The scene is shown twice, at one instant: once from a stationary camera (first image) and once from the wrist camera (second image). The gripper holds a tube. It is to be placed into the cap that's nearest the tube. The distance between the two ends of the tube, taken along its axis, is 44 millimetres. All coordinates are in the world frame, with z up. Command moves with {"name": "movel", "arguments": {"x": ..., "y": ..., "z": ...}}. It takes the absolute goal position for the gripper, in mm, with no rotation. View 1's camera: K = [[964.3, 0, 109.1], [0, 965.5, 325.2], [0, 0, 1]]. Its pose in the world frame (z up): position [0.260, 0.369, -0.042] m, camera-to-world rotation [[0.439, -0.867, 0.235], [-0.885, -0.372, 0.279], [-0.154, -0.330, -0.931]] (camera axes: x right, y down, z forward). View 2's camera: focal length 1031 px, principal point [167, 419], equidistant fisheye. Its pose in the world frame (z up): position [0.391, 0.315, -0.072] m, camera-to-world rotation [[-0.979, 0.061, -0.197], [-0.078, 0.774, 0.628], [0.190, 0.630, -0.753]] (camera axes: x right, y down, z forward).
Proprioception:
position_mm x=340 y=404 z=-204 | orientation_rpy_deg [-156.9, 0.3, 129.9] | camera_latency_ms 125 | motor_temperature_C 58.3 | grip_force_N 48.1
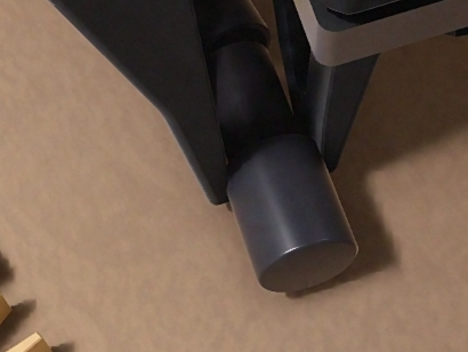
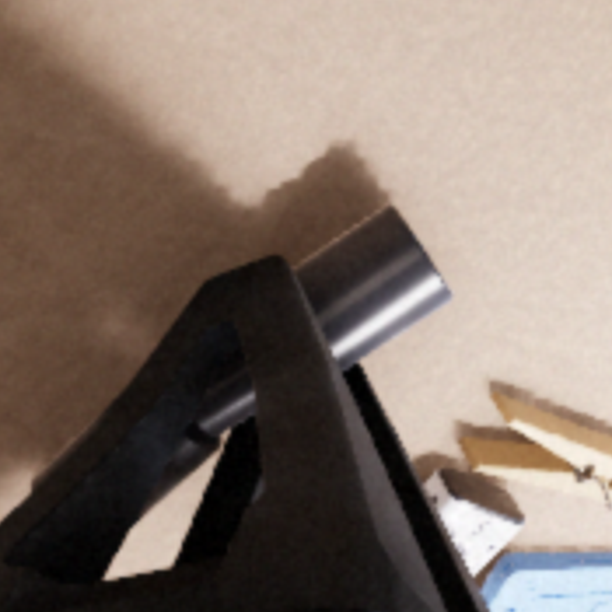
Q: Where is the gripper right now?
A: x=340 y=404 z=-204
